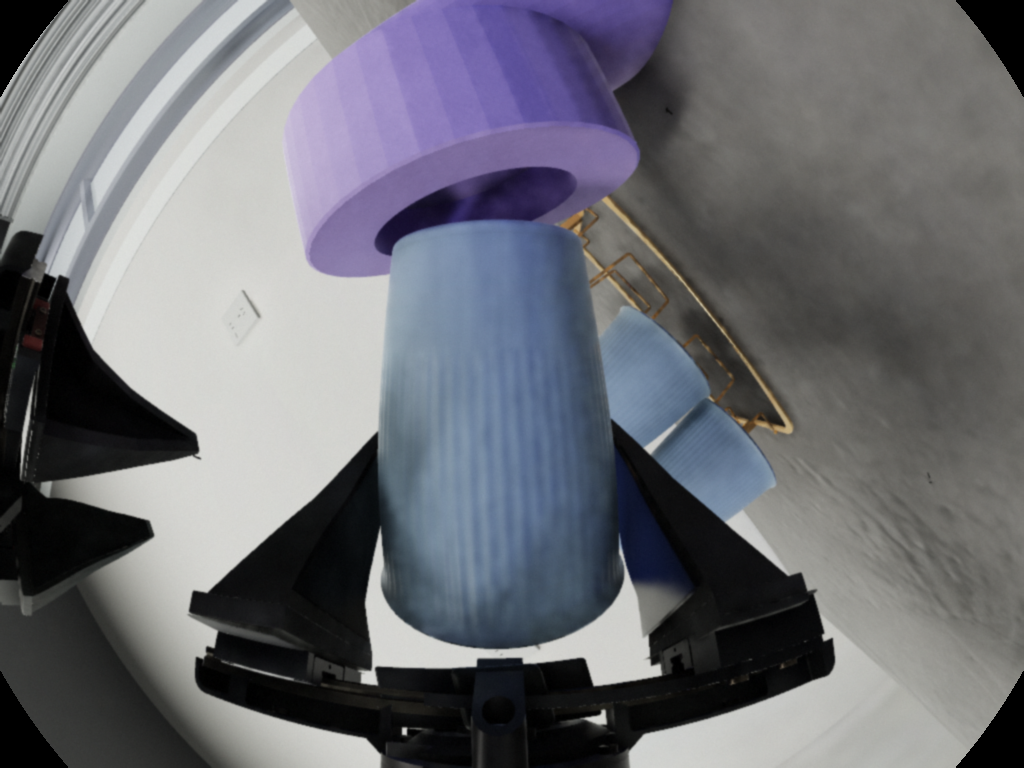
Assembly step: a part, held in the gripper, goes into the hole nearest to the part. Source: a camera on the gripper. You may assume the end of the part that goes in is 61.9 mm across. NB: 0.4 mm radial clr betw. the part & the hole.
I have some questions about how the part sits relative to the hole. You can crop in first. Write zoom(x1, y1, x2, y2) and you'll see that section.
zoom(110, 158, 720, 768)
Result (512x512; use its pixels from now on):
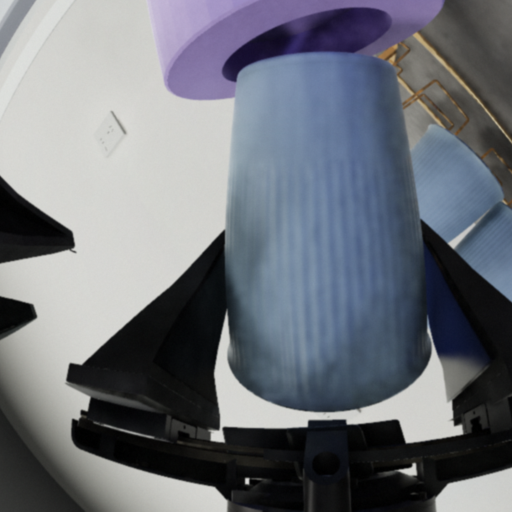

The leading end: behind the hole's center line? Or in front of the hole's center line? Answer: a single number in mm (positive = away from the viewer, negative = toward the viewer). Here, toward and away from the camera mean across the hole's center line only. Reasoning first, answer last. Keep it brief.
Leading end at (316, 72), hole at (308, 49)
Gap along the axis ≈ 8.1 mm
Pushed straight in, it lands at (309, 52)
Its miss has a component of 3.3 px away from the viewer
Scale that way ≈ 0.77 px/mm
Offset = 3.3 / 0.77 = 4.3 mm
Final answer: 4.3

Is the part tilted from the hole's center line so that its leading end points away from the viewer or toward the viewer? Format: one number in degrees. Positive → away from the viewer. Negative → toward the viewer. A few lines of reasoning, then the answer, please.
If it were straight, the part would be seen about 77° from end-on
It's seen about 77° from end-on
Its tail end leans 77 - 77 = 0°
Final answer: 0

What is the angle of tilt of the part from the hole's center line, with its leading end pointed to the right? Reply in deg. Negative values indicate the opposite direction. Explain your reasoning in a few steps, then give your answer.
Leading end at (316, 72)
50 mm back along its center line: (322, 208)
If it were straight, that would be at (359, 201)
The difference has a component of 37.2 px to the left
At about 2.71 px/mm, that's 37.2 / 2.71 = 13.7 mm
Its tail end leans asin(13.7 / 50) = 16° that way, so its leading end points to the right
Final answer: 16
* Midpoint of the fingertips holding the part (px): (325, 229)
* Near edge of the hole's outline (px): (297, 18)
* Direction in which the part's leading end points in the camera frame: [-0.04, -0.99, -0.12]
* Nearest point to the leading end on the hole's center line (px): (315, 69)
